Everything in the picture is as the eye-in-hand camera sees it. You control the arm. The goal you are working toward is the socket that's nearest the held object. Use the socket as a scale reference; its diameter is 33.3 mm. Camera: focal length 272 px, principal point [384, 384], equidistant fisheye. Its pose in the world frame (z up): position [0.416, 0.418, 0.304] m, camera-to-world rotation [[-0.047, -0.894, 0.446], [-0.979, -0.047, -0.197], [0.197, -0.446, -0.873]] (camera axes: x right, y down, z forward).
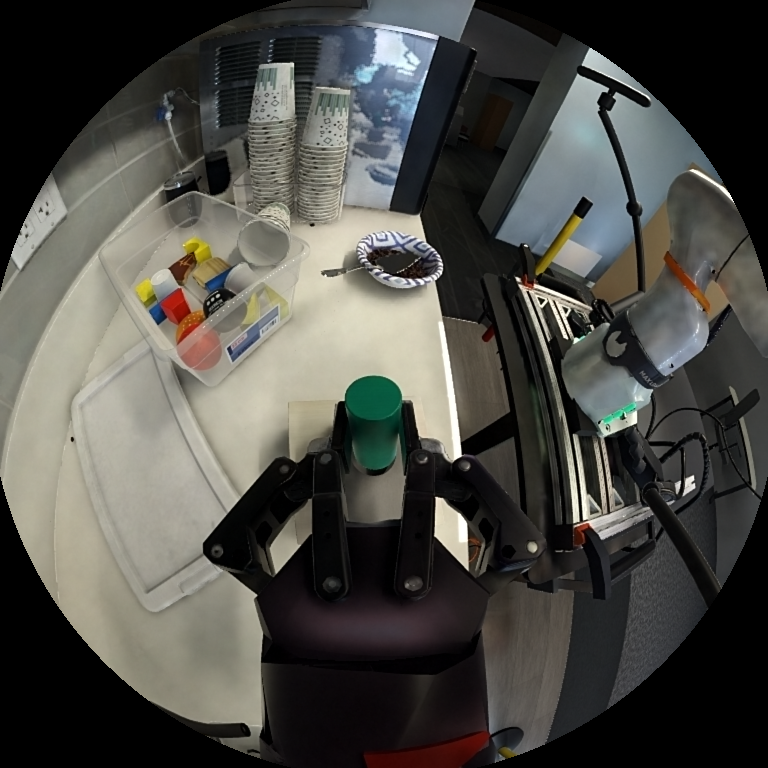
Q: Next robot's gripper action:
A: Swing the held object's rear end 10° to the right and 13° toward the bottom of the picture, pivoting on its lower end. Then push it straight in.
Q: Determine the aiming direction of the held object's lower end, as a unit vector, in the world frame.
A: [-0.24, -0.17, -0.96]
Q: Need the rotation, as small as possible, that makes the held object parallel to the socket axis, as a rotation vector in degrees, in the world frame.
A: [10, -14, 0]
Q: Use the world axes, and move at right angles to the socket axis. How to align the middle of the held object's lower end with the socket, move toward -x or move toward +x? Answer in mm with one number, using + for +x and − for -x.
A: 0
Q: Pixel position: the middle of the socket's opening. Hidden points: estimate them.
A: [373, 453]
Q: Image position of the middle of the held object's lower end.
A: [375, 450]
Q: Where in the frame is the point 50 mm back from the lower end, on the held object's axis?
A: [373, 408]
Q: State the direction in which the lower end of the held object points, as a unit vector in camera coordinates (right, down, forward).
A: [-0.01, 0.65, 0.76]
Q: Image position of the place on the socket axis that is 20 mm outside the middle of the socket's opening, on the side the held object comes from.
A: [378, 446]
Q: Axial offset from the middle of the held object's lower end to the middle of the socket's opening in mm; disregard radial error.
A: Hard to tell at this size: probably 0 to 14 mm. A closer look would settle it.
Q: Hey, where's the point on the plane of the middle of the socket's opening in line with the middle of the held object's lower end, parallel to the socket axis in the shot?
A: [373, 452]
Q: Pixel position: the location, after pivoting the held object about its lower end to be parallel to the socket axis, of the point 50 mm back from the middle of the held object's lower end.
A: [391, 429]
